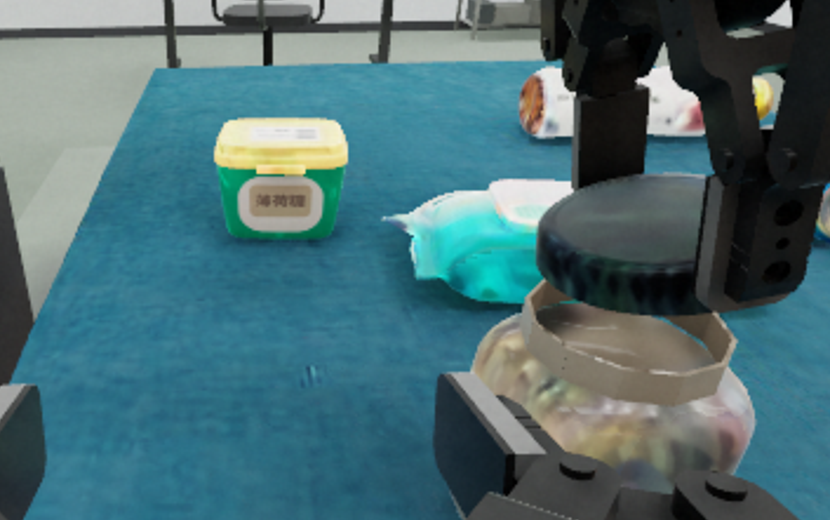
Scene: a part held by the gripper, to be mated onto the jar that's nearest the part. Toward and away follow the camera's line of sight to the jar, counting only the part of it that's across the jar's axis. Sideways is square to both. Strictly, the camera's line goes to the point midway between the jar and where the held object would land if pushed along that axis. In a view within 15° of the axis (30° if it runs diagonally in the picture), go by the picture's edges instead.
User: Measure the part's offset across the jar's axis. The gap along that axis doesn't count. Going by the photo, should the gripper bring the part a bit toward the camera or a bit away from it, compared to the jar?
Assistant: A bit toward the camera, 7.1 mm.
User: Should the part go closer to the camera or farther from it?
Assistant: Closer
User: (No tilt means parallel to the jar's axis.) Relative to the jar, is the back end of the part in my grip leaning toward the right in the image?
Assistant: No
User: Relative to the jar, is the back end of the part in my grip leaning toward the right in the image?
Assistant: No
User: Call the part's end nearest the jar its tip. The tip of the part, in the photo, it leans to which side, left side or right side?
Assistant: right
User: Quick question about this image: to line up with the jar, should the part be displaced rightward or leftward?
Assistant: It should be displaced leftward.
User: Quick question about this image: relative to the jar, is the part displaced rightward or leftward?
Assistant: It's displaced rightward.
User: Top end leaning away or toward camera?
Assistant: toward
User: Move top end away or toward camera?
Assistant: away
